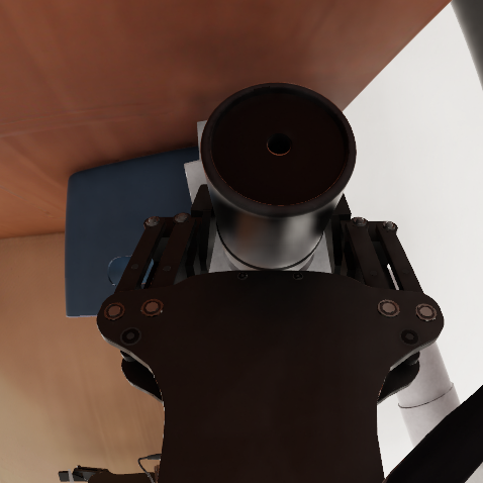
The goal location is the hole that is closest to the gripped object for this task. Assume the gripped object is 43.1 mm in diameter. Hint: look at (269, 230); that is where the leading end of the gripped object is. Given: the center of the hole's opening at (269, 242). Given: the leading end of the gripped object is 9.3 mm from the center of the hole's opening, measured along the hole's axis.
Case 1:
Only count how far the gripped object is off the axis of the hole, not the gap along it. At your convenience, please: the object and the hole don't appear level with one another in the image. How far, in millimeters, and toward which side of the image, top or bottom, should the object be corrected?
Toward the bottom, 6.7 mm
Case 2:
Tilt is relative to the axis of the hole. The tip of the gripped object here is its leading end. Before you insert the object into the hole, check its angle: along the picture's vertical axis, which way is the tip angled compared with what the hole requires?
Down
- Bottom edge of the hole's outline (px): (269, 288)
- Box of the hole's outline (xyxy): [221, 194, 316, 288]
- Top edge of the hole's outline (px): (268, 194)
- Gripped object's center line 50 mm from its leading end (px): (274, 182)
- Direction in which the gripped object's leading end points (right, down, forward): [-0.08, 0.30, 0.95]
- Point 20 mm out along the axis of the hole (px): (267, 250)
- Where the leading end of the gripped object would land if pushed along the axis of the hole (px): (269, 228)
